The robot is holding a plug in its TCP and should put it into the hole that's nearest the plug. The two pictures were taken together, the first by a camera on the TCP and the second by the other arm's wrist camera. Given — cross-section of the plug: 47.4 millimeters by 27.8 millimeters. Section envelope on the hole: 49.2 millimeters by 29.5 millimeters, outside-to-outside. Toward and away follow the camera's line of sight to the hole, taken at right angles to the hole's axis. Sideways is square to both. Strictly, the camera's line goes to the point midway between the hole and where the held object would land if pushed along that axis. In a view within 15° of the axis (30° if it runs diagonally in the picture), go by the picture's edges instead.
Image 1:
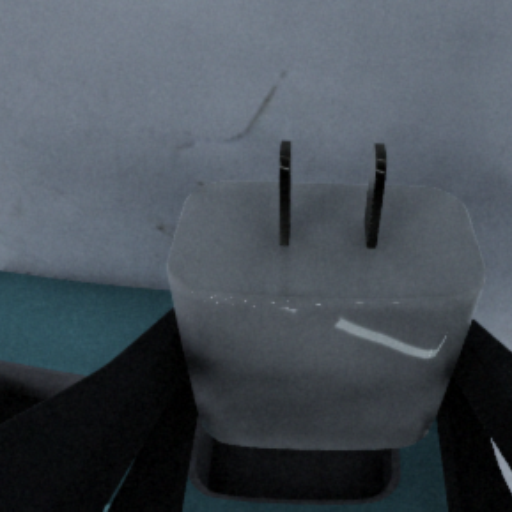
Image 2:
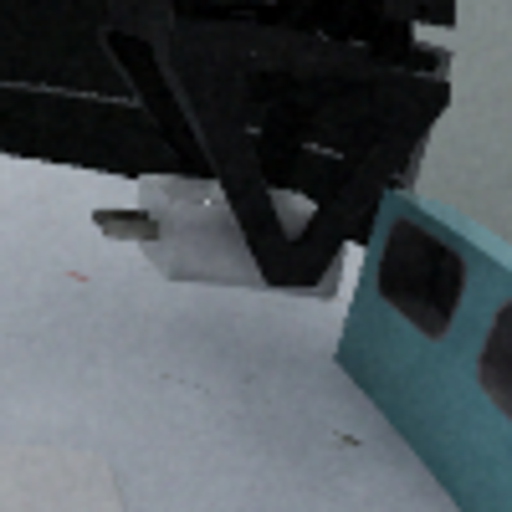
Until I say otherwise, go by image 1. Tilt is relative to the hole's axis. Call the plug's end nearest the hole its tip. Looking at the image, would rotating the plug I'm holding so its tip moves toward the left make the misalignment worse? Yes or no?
Yes
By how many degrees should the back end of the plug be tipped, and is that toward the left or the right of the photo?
2°, toward the left.
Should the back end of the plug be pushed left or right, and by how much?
Left, 2°
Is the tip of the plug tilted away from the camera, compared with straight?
No
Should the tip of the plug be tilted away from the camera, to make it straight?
Yes
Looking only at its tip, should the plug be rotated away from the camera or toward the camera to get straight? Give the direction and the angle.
Away from the camera, 4°
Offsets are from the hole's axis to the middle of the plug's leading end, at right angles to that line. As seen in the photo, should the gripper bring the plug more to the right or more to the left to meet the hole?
It should bring it more to the left.
